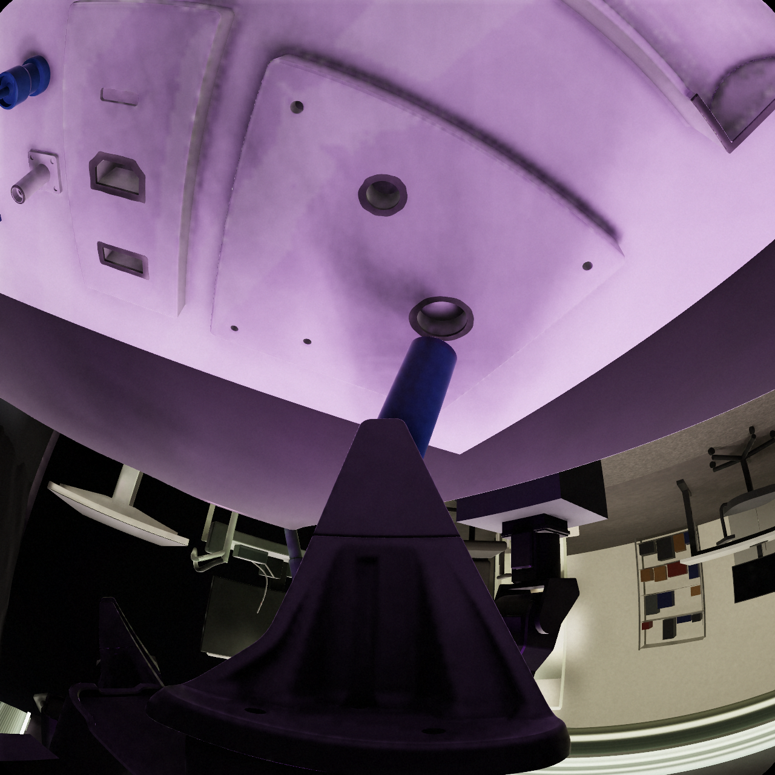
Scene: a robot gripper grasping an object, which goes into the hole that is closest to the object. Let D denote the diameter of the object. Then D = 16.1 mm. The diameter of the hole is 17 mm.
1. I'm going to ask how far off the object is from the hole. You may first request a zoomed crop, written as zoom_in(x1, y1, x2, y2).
zoom_in(340, 250, 520, 430)
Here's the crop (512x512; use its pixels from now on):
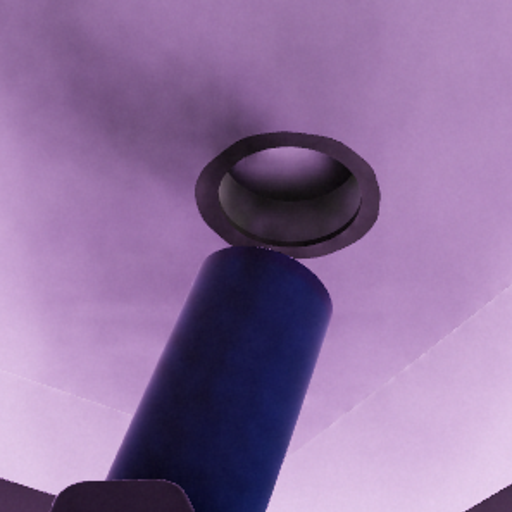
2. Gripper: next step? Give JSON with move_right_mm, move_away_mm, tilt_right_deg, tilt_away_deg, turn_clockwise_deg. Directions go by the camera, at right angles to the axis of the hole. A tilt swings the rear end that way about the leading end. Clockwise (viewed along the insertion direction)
{"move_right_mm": 2.7, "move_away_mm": -2.5, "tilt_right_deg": 15, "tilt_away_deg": 2, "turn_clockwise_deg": 0}
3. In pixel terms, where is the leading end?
[265, 293]
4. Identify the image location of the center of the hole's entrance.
[290, 199]
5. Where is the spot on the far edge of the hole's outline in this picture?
[288, 247]
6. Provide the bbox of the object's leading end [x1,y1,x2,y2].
[198, 242, 333, 340]
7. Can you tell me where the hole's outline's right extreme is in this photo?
[362, 201]
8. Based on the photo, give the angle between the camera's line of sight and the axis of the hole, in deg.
46 degrees
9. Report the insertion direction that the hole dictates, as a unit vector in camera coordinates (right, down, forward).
[0.10, -0.83, 0.55]
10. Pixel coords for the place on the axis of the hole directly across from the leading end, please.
[289, 279]
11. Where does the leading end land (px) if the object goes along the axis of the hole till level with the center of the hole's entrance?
[267, 213]
